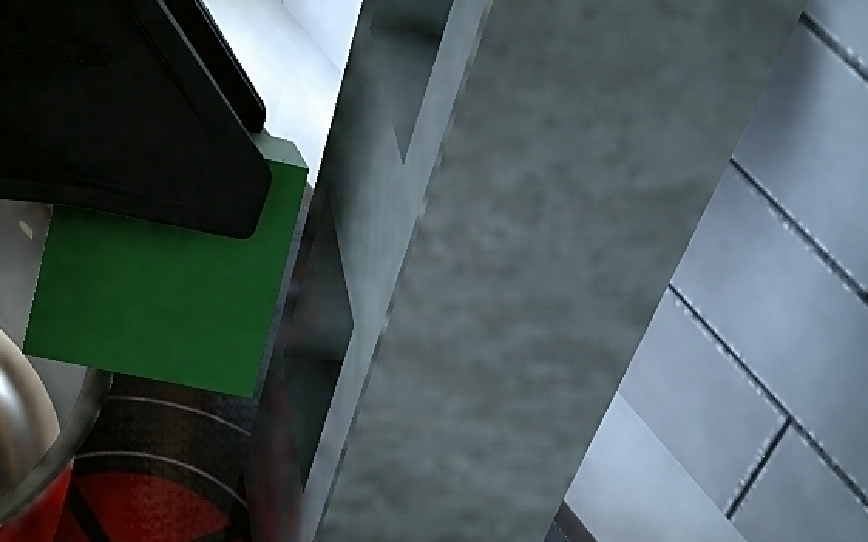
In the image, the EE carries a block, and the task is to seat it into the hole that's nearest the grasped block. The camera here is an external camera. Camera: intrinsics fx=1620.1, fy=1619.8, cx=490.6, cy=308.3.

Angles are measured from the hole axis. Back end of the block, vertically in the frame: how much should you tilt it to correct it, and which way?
10°, down
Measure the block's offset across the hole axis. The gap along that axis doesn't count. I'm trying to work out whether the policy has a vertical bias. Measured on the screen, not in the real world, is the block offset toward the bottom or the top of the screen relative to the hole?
Top
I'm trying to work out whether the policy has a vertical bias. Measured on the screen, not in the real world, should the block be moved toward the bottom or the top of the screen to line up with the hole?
Bottom
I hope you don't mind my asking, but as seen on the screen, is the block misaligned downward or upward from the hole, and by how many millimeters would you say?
Upward, 12.9 mm
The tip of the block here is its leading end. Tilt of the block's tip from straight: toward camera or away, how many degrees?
Toward, 3°
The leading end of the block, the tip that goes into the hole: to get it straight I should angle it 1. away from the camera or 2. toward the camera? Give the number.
1
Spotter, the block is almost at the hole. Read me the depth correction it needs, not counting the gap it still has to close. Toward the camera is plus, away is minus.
-3.0 mm
